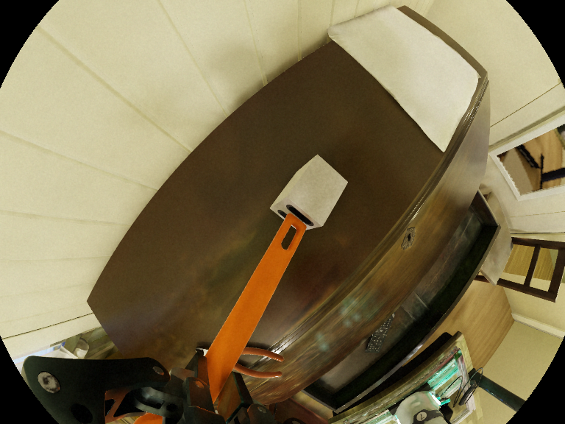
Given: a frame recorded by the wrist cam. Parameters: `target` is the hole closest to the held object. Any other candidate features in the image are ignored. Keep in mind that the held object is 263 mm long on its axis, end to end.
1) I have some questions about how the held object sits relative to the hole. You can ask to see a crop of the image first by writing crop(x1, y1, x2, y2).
crop(230, 180, 340, 290)
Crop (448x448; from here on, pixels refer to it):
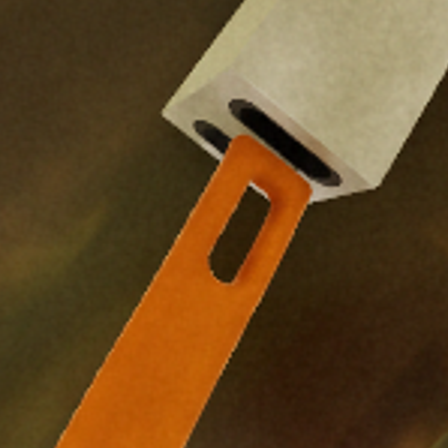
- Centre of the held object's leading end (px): [276, 160]
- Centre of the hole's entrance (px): [284, 144]
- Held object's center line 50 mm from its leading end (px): [177, 348]
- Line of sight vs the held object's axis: 51°
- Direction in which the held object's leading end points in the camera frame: [0.40, -0.67, 0.63]
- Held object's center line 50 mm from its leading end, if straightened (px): [145, 354]
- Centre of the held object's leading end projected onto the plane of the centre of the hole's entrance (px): [286, 145]

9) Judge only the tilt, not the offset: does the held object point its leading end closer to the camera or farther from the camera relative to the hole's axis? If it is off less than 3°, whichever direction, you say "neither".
Farther

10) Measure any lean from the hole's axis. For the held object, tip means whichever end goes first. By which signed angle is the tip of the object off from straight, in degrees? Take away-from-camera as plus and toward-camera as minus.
+19°

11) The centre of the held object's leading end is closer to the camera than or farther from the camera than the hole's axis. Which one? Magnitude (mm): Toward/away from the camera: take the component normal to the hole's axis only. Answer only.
0.0 mm
